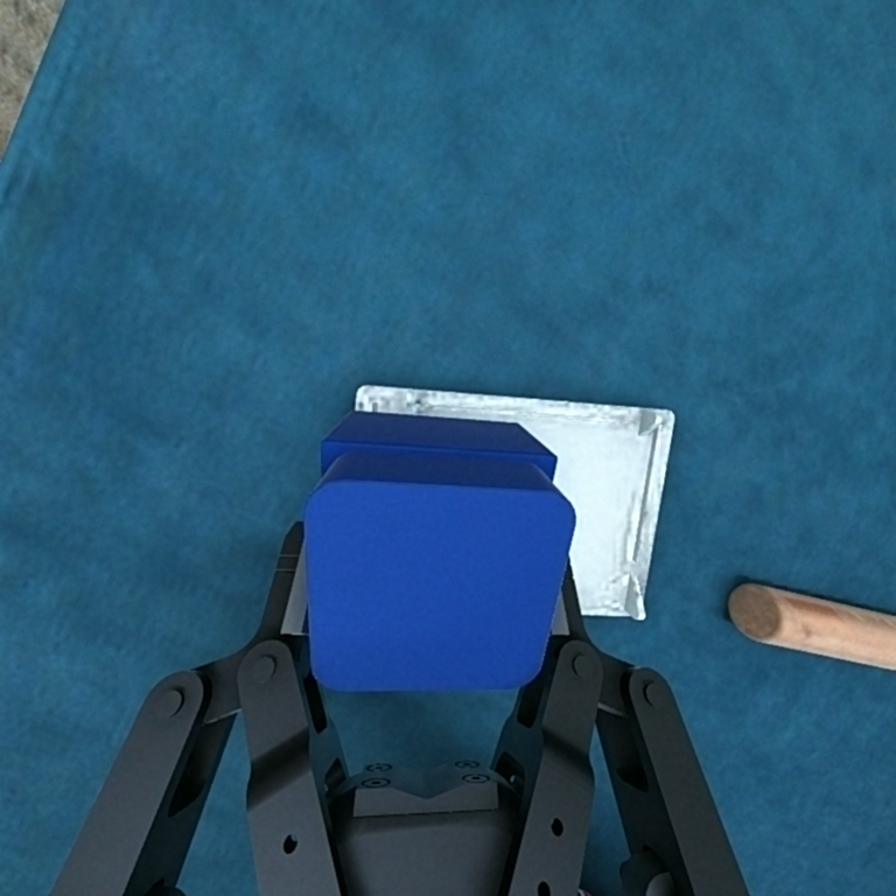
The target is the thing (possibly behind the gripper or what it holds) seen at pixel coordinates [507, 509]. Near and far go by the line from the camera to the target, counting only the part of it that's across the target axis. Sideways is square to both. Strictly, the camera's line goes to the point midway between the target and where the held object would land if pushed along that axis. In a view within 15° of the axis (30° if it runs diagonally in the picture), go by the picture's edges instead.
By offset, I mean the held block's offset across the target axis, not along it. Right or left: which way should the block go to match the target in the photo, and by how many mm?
Right, 25.9 mm
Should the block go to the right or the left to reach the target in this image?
The right
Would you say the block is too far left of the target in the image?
Yes
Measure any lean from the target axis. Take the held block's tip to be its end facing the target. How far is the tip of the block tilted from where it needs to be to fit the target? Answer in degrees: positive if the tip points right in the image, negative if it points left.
+5.0°
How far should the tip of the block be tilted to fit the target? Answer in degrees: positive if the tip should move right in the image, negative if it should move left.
-5.0°
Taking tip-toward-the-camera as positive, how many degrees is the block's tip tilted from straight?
9.8 degrees
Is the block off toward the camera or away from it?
toward
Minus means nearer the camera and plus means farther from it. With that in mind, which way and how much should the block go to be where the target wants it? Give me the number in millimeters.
+26.2 mm
